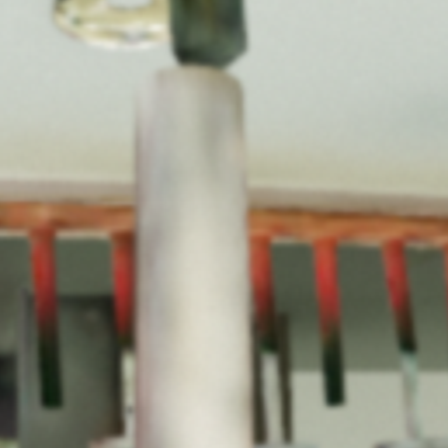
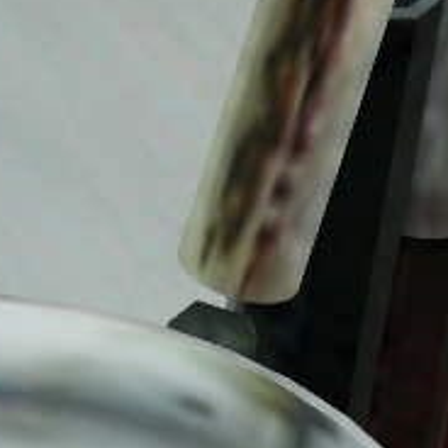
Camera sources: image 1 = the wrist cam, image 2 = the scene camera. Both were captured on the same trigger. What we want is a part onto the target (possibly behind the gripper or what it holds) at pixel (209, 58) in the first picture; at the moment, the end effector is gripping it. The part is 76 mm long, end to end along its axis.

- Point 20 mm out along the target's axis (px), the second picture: (241, 140)
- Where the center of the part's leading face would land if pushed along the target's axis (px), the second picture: (231, 310)
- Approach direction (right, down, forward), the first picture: [-0.01, -0.99, 0.12]
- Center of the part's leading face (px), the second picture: (238, 269)
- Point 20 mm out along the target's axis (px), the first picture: (215, 223)
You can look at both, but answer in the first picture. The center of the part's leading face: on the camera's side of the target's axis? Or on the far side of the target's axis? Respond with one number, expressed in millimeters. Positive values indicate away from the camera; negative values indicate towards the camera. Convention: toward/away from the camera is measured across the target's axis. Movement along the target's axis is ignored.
-2
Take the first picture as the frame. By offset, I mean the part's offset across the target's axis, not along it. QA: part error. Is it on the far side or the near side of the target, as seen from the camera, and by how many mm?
Near side, 2 mm
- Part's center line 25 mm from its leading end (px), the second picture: (310, 47)
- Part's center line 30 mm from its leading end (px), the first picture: (192, 344)
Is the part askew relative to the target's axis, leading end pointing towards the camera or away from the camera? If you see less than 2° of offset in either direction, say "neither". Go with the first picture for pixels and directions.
Away
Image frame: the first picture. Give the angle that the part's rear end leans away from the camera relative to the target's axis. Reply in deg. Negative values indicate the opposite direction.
-8
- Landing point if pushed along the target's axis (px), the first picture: (187, 53)
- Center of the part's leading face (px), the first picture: (188, 91)
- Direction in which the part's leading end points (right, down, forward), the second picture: [-0.25, 0.83, 0.50]
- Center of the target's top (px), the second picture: (213, 320)
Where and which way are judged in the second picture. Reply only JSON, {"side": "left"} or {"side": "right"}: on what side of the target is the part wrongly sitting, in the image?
{"side": "right"}
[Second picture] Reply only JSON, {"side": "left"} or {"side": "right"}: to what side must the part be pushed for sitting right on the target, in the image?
{"side": "left"}
